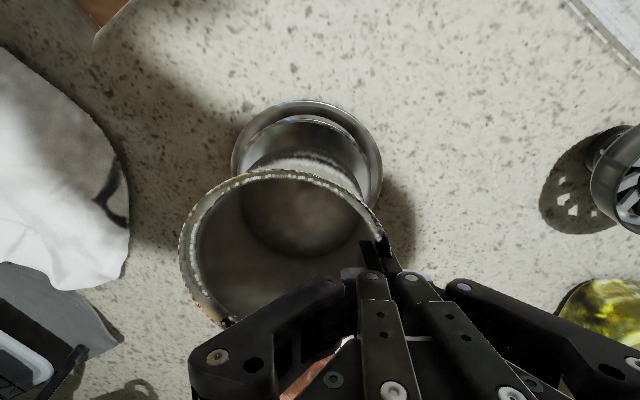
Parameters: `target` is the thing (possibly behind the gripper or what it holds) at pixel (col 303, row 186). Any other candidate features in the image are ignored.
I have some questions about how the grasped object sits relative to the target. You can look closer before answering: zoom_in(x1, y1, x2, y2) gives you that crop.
zoom_in(160, 90, 440, 370)
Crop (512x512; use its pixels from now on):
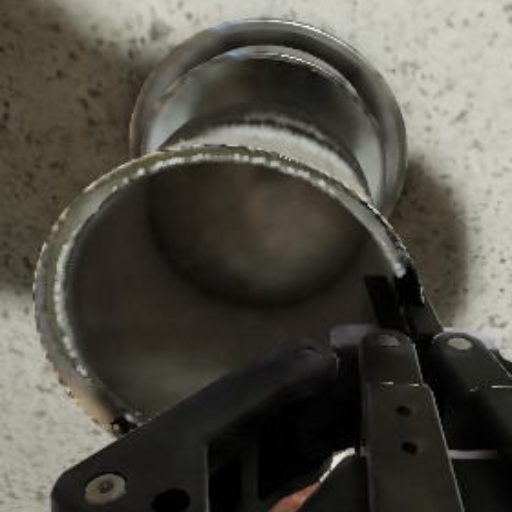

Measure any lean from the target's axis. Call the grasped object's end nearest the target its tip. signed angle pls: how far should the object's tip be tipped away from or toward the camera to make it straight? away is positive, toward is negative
-5°

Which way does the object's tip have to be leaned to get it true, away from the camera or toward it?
Toward
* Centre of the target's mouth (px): (263, 176)
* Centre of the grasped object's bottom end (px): (257, 211)
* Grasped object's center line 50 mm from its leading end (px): (242, 274)
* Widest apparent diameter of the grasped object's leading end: 221 px
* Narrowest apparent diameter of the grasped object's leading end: 201 px
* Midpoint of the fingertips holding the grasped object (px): (386, 306)
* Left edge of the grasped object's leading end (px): (148, 187)
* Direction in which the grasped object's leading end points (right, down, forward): [0.04, -0.38, 0.92]
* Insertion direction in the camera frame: [0.05, -0.47, 0.88]
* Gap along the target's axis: 33.4 mm
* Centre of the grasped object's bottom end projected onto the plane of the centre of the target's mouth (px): (265, 175)
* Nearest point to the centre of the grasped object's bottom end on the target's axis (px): (255, 212)
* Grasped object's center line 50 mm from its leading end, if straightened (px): (241, 287)
